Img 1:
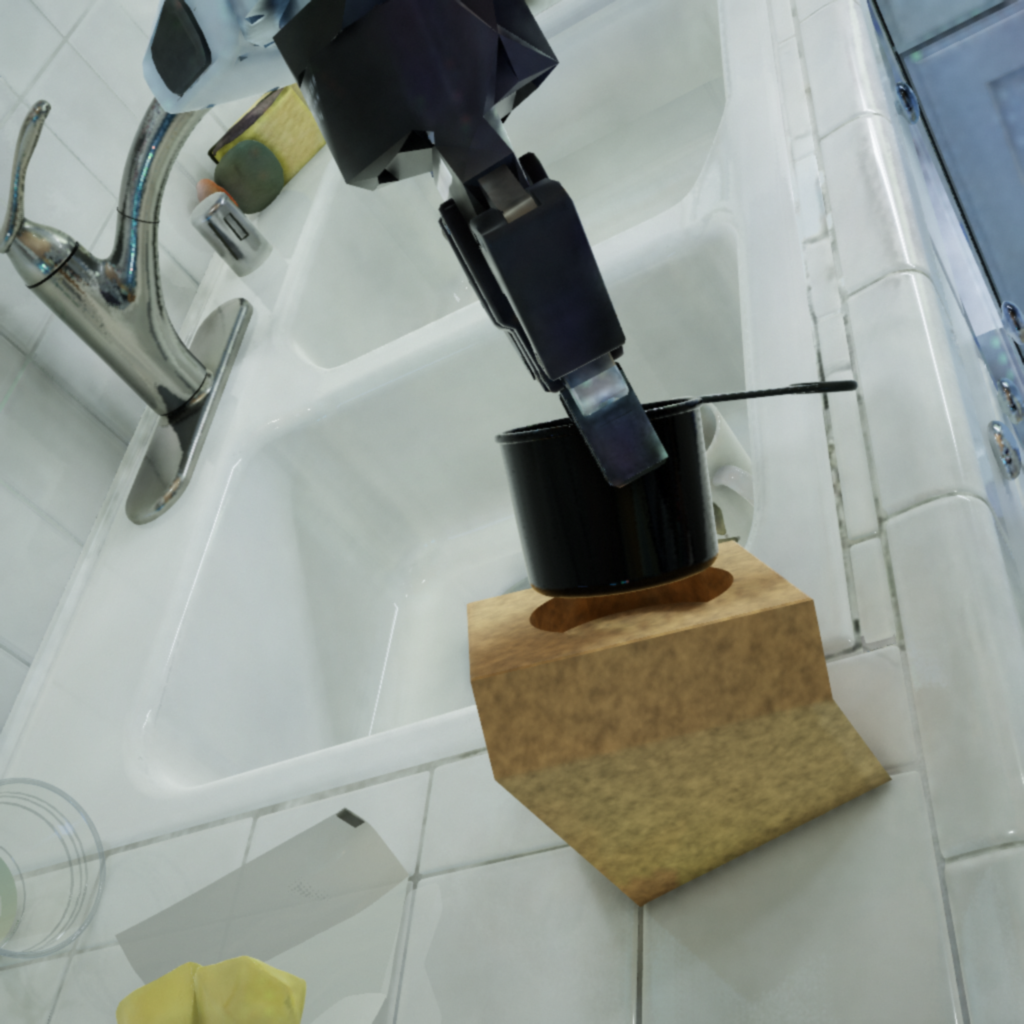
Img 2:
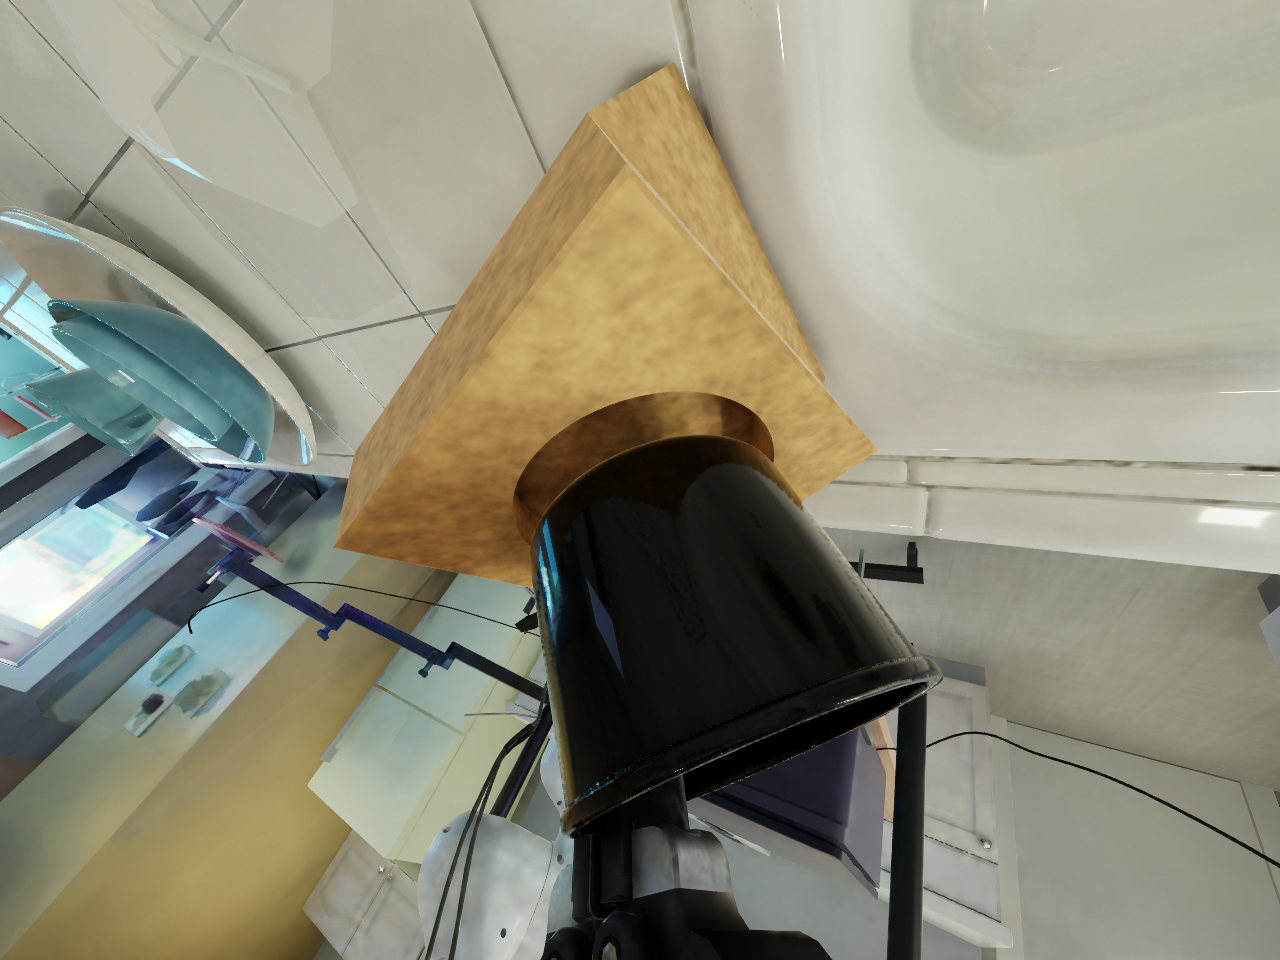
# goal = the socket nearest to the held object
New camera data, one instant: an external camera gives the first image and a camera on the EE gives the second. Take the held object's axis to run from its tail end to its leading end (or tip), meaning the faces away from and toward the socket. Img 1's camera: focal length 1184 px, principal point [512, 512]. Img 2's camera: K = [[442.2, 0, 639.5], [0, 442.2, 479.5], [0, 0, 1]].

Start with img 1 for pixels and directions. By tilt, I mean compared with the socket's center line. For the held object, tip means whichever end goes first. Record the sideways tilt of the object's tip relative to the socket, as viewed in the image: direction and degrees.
Left, 2.4°
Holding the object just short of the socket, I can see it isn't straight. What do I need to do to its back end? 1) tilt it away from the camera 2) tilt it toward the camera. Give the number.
2
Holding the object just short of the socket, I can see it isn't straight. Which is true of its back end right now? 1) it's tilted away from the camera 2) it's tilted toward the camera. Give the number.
1
